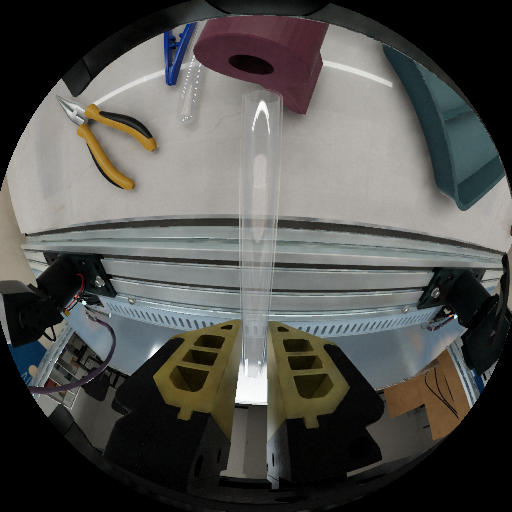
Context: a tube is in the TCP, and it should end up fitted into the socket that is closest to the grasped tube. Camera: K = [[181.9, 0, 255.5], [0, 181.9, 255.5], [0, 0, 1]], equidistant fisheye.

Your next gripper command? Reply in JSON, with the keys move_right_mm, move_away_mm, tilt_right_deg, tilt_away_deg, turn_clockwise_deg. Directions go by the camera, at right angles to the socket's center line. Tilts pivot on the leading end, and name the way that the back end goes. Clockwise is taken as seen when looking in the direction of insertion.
{"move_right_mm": -7.5, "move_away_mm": 0.9, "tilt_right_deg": -13, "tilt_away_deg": 11, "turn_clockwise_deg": 0}

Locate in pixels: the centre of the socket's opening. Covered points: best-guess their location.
(250, 65)

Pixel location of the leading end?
(262, 96)

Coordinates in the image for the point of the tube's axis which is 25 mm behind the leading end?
(260, 162)

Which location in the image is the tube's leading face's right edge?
(281, 99)

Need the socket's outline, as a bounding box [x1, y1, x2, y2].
[228, 54, 273, 74]

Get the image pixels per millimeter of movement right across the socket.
2.9

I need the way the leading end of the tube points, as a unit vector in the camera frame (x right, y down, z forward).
[0.03, -0.91, -0.41]

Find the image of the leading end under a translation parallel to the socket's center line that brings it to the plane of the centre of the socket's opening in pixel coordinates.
(272, 70)
